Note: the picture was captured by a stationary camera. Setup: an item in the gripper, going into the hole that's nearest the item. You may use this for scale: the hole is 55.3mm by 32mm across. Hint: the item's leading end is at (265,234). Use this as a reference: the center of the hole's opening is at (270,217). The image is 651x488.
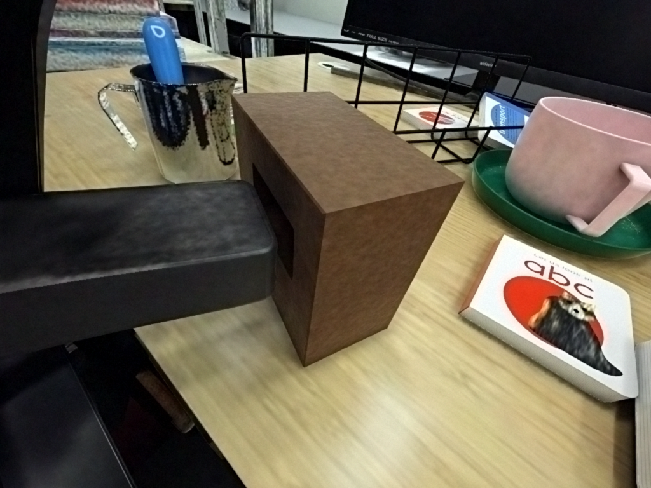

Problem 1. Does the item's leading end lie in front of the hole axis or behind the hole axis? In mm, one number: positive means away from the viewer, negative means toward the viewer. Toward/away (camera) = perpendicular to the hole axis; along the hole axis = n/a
-2.3

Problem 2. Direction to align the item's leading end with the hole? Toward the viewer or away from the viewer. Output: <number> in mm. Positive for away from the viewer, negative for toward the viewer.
+2.3

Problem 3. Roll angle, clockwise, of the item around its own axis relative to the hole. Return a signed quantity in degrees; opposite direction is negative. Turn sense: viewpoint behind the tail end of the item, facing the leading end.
-1

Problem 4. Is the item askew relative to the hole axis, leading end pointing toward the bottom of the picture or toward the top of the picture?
down
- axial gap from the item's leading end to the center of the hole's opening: 4.6 mm
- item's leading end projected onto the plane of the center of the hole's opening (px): (275,231)
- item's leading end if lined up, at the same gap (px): (261,219)
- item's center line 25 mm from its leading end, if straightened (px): (208,248)
